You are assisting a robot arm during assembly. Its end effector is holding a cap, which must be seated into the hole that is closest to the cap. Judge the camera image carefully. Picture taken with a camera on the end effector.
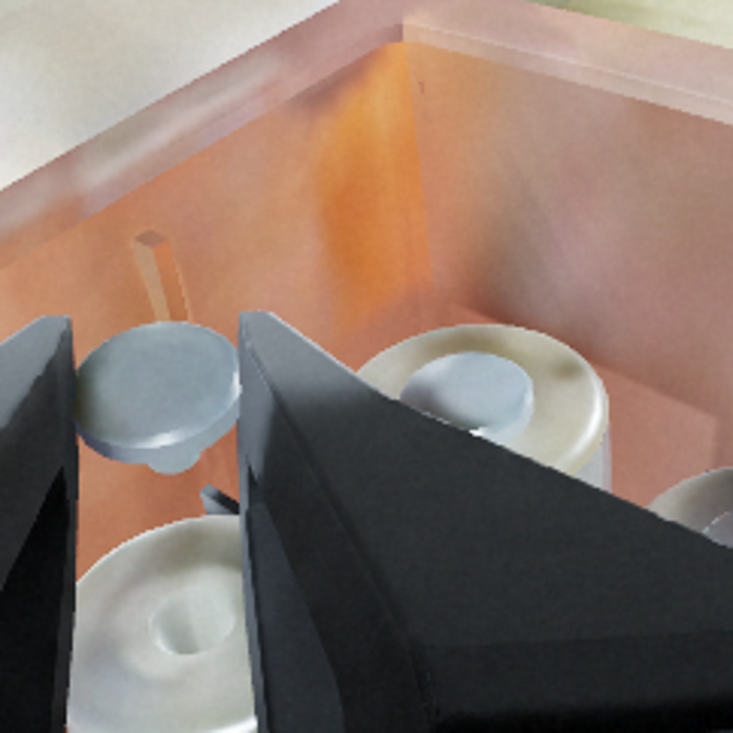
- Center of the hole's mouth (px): (191, 621)
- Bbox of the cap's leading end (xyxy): [144, 432, 202, 474]
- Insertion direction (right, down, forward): [0.21, 0.80, 0.57]
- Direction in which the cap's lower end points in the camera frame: [0.17, 0.74, 0.65]
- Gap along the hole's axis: 26 mm
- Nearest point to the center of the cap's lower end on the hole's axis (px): (134, 439)
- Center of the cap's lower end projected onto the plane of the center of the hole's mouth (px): (228, 636)
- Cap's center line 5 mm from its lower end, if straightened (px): (161, 411)
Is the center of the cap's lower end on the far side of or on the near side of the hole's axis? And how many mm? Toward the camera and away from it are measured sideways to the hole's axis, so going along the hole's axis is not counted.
4 mm to the near side
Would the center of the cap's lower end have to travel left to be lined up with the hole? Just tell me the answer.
Yes
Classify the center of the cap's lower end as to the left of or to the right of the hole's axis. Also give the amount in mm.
3 mm right
